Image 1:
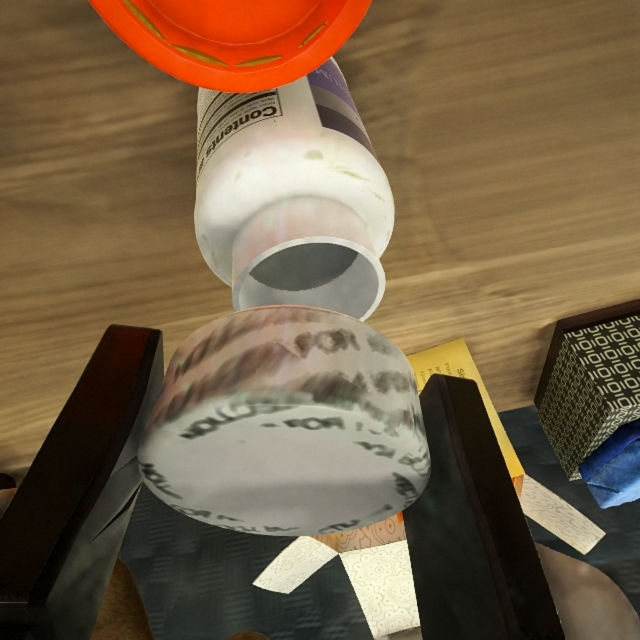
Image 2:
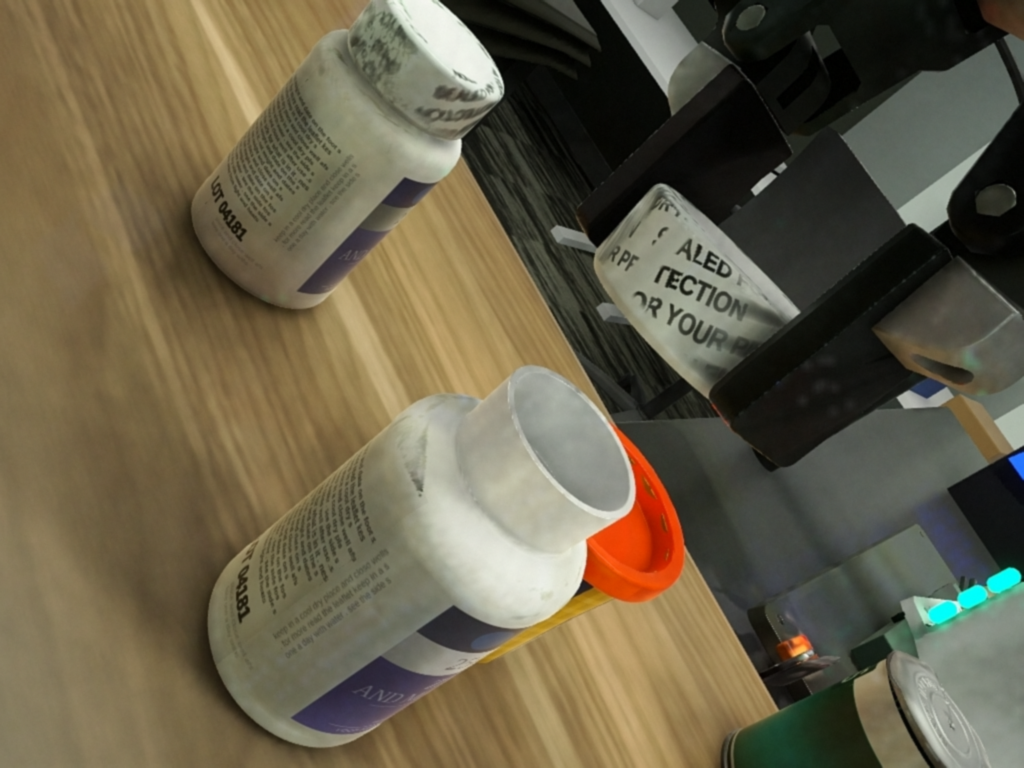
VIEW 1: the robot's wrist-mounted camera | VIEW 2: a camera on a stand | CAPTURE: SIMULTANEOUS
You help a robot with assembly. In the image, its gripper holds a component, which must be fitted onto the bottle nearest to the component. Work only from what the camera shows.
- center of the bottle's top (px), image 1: (310, 297)
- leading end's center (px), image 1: (293, 385)
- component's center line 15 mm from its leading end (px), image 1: (287, 473)
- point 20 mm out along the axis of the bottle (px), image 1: (326, 381)
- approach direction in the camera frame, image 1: [-0.16, -0.76, 0.63]
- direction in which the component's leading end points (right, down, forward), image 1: [0.02, -0.71, 0.71]
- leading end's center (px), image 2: (671, 339)
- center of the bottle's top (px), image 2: (574, 438)
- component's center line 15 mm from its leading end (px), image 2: (738, 275)
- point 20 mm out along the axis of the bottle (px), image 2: (662, 373)
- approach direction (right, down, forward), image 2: [-0.68, 0.56, 0.47]
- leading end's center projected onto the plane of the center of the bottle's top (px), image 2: (574, 412)
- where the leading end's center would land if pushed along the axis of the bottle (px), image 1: (279, 286)
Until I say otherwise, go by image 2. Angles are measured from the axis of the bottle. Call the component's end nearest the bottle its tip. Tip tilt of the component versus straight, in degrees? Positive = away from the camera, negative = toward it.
-9°
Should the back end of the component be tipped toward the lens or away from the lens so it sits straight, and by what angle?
Toward the lens, 9°
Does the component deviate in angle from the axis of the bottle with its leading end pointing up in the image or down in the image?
down
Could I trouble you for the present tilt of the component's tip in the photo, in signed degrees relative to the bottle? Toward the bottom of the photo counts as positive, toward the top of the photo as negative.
+7°
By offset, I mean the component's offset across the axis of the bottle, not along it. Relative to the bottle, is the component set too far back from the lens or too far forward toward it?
Too far back from the lens, 6.3 mm.
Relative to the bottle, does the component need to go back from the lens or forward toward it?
Forward toward the lens, 6.3 mm.
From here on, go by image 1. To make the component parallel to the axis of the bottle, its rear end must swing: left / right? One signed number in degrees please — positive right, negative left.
+9
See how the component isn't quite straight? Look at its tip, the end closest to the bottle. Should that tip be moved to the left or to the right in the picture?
Left
